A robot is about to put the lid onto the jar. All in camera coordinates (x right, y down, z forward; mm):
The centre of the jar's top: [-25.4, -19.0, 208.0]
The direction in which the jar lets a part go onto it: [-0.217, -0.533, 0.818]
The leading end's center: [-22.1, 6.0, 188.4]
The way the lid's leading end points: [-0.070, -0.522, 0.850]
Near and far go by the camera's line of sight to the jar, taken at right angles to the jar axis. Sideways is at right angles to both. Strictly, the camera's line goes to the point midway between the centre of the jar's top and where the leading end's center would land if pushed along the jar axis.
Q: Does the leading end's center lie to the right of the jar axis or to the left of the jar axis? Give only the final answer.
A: Left
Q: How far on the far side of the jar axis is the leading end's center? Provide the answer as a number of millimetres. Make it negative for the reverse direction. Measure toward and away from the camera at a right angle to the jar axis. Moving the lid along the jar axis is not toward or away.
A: 10
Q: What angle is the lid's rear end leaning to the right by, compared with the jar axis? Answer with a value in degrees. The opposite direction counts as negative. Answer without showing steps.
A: -8
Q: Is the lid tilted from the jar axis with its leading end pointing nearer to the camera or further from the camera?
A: Further
